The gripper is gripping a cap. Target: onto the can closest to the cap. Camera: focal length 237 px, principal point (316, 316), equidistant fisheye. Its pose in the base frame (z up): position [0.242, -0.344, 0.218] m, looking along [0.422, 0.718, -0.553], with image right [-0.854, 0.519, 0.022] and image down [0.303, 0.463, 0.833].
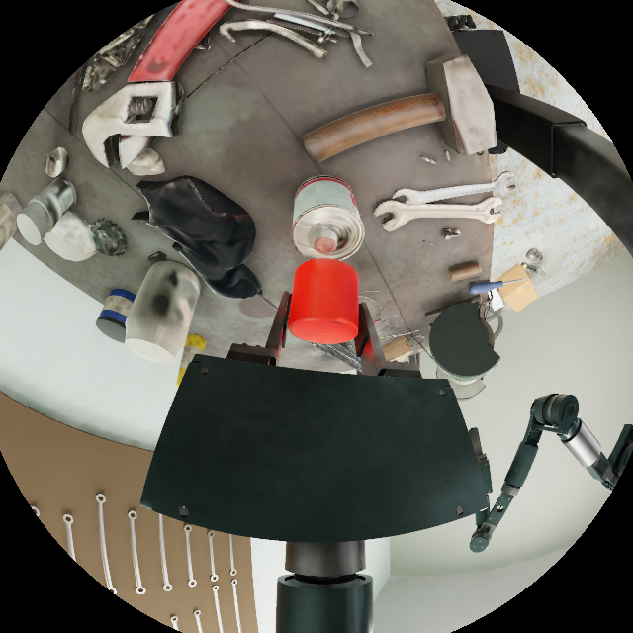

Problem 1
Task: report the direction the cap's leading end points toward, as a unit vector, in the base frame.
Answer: [-0.16, -0.07, -0.98]

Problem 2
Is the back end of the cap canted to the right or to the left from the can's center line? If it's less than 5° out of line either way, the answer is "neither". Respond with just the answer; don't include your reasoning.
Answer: left

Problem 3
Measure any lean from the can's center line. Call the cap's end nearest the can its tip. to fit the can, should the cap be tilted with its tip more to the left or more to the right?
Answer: left

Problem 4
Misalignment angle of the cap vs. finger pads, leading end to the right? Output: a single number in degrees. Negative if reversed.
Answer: 0

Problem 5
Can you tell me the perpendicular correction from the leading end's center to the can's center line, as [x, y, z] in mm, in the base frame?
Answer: [-6.4, -10.4, 0.0]

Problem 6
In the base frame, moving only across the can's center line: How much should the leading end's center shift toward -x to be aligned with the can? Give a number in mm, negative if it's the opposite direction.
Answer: +6.4

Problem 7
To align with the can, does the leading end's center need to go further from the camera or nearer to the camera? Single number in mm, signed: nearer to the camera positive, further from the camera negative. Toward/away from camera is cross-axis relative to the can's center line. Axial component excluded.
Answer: +12.2

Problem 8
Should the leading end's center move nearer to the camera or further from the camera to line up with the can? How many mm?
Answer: nearer, 12.2 mm

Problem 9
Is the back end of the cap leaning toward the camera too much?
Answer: No

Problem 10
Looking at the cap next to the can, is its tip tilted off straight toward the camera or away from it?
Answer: Its tip is tilted off toward the camera.
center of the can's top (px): (325, 245)
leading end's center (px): (326, 278)
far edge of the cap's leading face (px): (328, 294)
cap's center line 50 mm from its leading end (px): (322, 331)
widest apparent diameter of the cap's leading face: 64 px
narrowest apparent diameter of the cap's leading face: 36 px
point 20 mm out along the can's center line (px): (326, 260)
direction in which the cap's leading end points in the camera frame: [0.08, -0.90, 0.43]
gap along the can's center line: 30.6 mm
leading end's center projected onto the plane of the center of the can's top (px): (324, 255)
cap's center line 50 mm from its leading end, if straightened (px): (329, 327)
